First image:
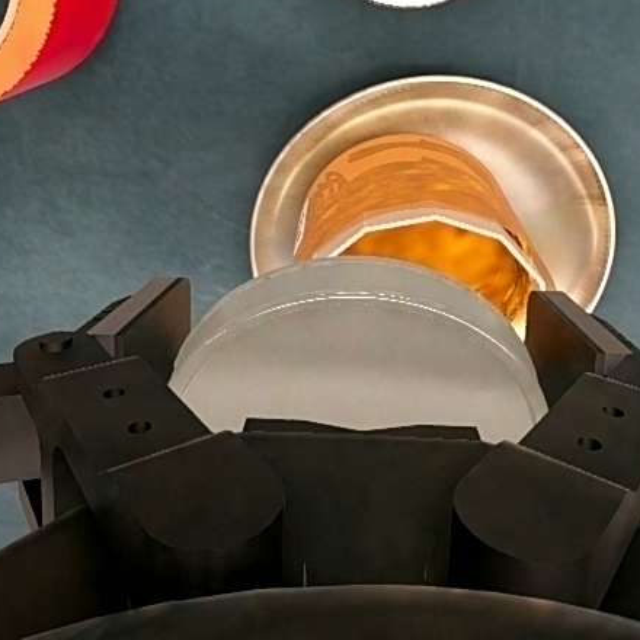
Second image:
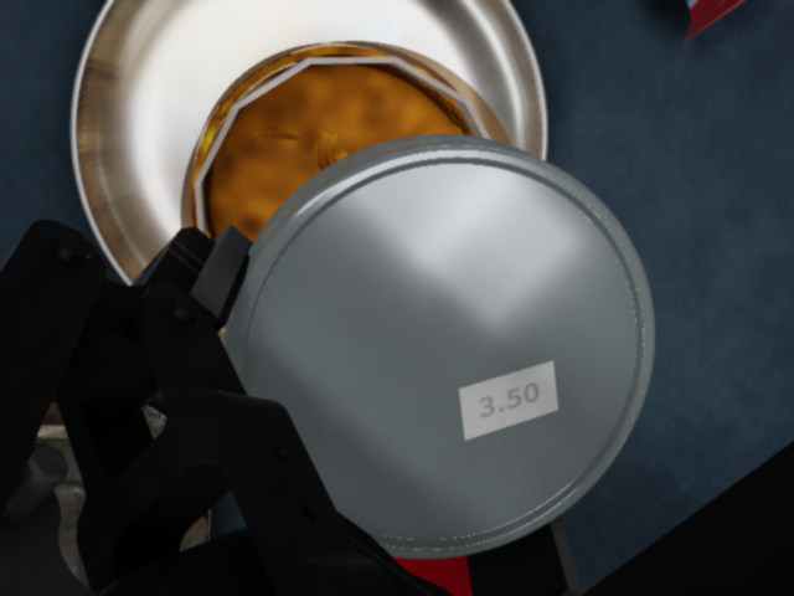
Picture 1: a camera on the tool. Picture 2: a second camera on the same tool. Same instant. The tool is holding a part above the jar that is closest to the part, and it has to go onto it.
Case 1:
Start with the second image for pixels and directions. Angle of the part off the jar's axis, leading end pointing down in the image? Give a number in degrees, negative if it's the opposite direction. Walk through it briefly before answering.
Leading end at (435, 343)
10 mm back along its center line: (447, 360)
If it were straight, that would be at (446, 360)
The difference has a component of 0.5 px up in the image
At about 4.86 px/mm, that's 0.5 / 4.86 = 0.1 mm
Its rear end leans asin(0.1 / 10) = 1° that way, so its leading end points down in the image
Final answer: 1
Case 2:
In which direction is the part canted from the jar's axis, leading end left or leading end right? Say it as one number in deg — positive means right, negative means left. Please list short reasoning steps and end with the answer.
Leading end at (435, 343)
10 mm back along its center line: (447, 360)
If it were straight, that would be at (446, 360)
The difference has a component of 0.1 px right
At about 5.04 px/mm, that's 0.1 / 5.04 = 0.0 mm
Its rear end leans asin(0.0 / 10) = 0° that way
Final answer: 0
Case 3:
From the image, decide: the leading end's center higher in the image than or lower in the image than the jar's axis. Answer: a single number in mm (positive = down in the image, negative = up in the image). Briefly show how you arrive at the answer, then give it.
Leading end at (435, 343), jar at (356, 219)
Gap along the axis ≈ 41.0 mm
Pushed straight on, it lands at (400, 290)
Its miss has a component of 72.8 px down in the image
Scale that way ≈ 3.99 px/mm
Offset = 72.8 / 3.99 = 18.2 mm
Final answer: 18.2
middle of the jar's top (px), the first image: (421, 332)
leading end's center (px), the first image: (353, 415)
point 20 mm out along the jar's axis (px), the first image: (428, 378)
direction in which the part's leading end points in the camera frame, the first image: [0.01, -0.38, 0.93]
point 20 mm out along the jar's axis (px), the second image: (369, 237)
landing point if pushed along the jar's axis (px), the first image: (354, 312)
